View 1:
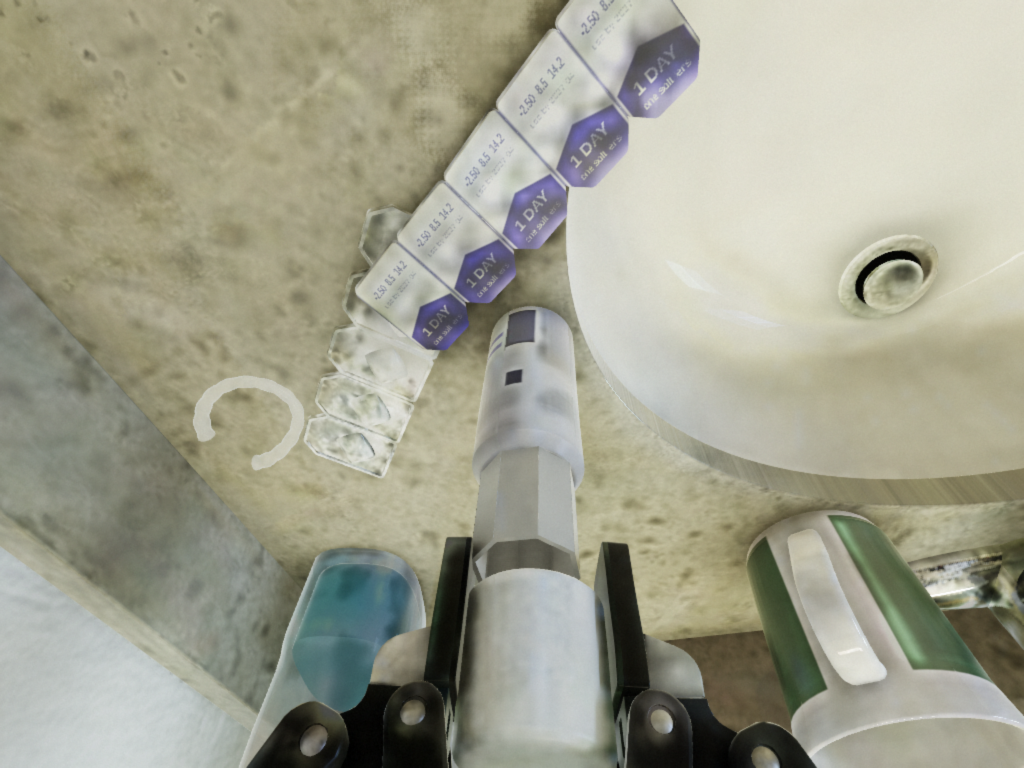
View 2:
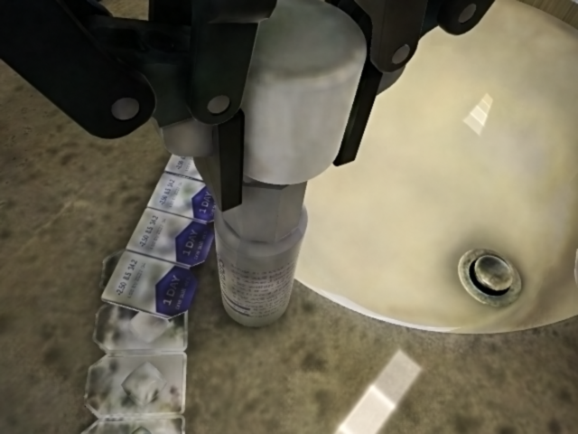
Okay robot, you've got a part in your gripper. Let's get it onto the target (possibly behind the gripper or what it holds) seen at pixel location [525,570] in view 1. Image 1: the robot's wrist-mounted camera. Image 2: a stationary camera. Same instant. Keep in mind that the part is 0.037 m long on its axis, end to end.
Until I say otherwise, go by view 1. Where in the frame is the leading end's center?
(534, 603)
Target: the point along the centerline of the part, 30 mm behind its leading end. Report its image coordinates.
(531, 733)
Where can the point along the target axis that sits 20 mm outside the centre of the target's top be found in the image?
(522, 643)
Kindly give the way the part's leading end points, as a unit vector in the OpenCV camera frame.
[0.05, -0.60, 0.80]
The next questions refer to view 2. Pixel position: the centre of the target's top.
(266, 152)
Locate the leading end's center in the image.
(280, 141)
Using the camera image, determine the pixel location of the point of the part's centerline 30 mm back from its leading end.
(289, 57)
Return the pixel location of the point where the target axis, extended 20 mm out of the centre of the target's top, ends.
(269, 104)
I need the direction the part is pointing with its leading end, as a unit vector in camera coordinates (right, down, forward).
[-0.09, 0.52, 0.85]
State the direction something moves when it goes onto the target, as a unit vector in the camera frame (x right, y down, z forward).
[-0.09, 0.54, 0.84]
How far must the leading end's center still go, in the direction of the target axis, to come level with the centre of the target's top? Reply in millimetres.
8 mm
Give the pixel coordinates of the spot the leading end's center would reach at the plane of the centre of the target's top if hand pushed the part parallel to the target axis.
(278, 157)
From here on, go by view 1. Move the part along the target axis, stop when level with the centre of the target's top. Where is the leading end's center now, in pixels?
(534, 578)
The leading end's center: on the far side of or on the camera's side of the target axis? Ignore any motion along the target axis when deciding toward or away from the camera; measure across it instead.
Far side
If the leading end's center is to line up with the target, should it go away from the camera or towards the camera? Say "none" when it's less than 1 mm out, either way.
Towards
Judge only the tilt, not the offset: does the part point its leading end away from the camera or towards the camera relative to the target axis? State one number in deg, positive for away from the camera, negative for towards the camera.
-0.8
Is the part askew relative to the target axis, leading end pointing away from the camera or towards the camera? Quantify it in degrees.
Towards, 0.8°
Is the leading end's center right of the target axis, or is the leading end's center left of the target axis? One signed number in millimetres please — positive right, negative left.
+3
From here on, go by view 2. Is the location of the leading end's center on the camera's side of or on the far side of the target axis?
Camera's side
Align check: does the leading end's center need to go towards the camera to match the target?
No
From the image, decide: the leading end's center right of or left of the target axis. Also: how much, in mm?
Right, 4 mm
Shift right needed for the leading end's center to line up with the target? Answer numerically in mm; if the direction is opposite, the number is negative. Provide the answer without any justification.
-4
